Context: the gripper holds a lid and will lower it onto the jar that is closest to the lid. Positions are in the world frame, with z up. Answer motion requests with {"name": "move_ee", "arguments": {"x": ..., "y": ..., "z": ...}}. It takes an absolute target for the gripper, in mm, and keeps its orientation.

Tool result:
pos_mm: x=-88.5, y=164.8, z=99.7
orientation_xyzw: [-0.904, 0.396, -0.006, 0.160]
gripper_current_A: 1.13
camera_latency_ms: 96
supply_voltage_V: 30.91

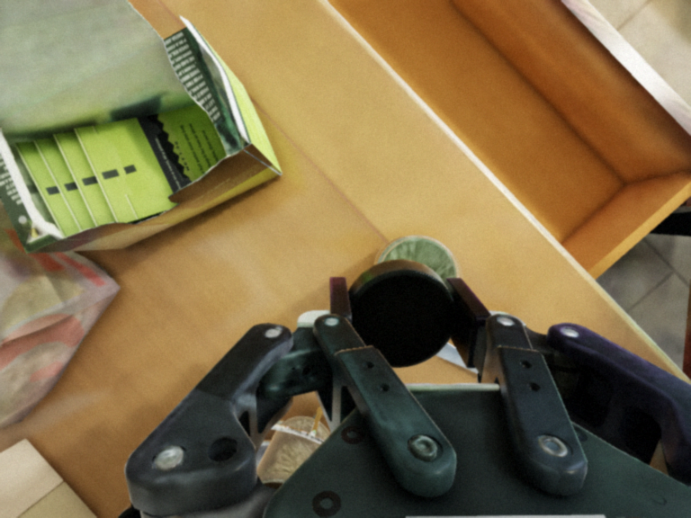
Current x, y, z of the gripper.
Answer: x=-88.5, y=164.8, z=99.7
